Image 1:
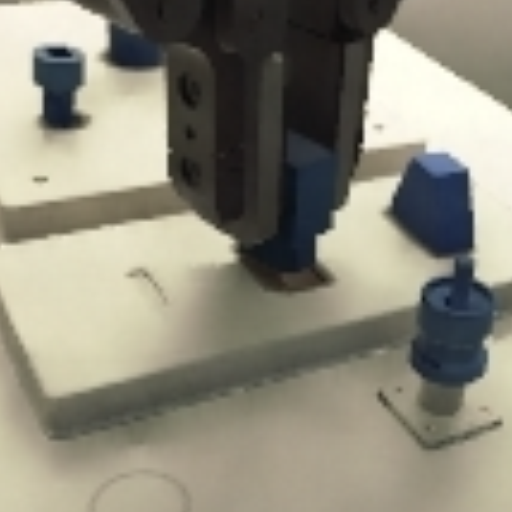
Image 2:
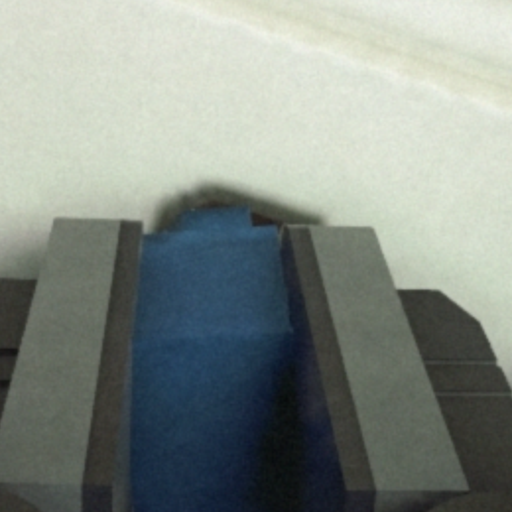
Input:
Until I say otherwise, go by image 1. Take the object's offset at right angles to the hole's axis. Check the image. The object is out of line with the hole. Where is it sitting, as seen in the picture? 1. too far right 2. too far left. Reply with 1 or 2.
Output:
2
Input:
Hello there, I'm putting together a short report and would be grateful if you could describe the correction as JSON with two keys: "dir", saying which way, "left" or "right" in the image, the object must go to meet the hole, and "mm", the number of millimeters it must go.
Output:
{"dir": "right", "mm": 1}
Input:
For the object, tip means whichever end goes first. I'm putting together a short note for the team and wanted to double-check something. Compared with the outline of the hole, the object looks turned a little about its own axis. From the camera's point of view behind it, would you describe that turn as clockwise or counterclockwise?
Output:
Counterclockwise
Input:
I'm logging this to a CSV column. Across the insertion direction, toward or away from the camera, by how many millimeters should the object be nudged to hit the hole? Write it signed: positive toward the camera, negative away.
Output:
1
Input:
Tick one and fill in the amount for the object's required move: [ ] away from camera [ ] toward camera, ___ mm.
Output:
Toward camera, 1 mm
